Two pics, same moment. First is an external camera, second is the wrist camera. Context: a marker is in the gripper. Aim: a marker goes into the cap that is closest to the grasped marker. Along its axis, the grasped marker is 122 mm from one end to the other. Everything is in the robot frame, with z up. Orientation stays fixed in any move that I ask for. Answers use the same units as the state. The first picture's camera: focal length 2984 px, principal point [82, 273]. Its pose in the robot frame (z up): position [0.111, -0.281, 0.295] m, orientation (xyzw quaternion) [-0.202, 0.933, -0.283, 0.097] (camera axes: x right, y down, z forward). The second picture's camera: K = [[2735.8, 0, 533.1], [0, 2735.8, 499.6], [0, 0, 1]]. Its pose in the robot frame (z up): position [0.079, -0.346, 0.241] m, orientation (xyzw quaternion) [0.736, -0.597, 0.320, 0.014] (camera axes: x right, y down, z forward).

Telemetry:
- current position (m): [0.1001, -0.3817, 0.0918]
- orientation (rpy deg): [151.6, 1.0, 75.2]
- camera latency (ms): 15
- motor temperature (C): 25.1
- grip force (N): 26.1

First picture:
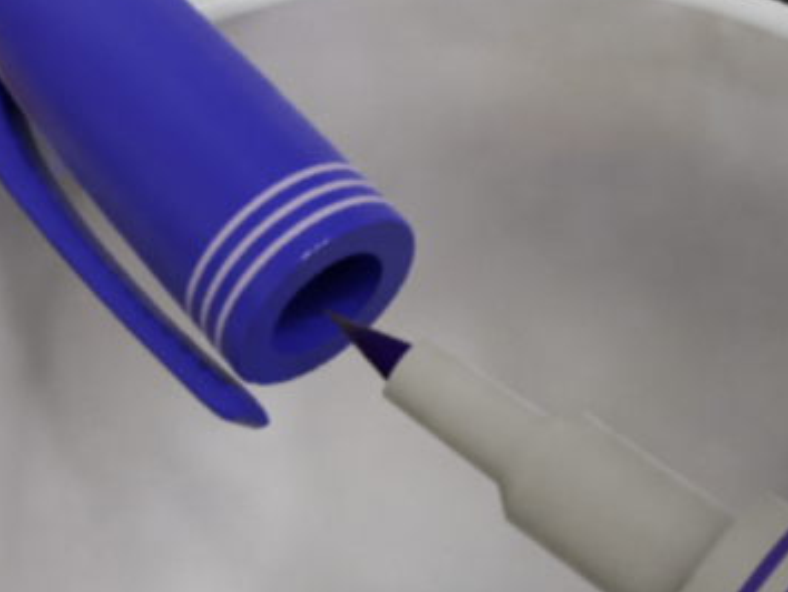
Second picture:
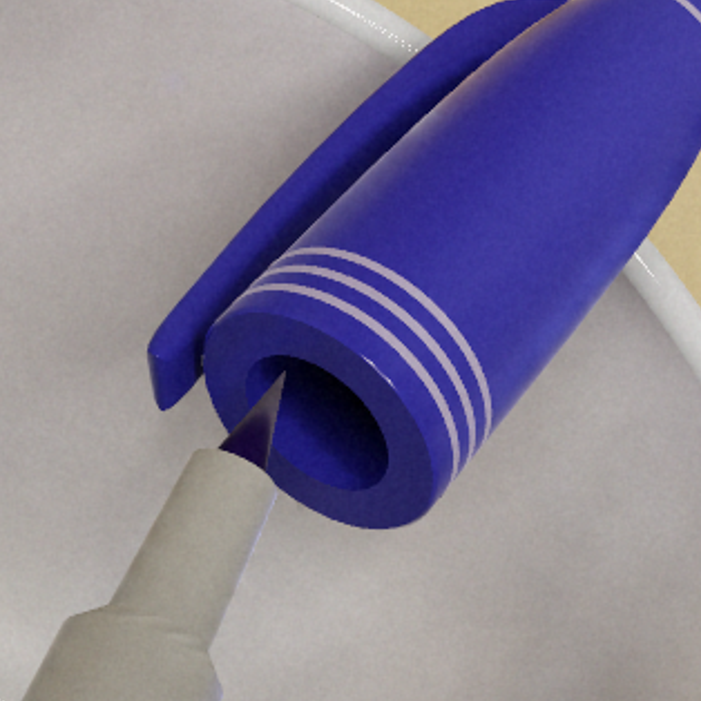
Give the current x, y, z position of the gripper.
[0.1001, -0.3817, 0.0918]
